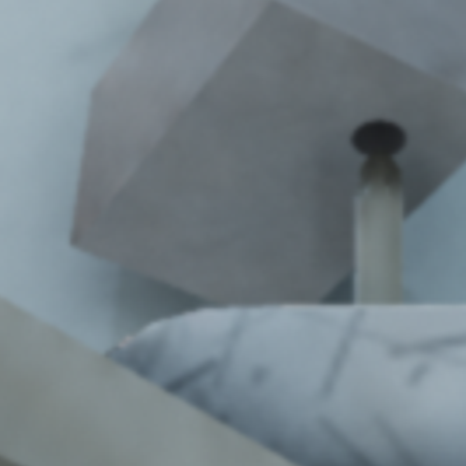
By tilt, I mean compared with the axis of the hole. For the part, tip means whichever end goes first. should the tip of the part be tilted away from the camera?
yes
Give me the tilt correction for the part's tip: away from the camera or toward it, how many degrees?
Away from the camera, 9.3°
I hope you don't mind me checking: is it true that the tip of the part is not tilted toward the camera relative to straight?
No
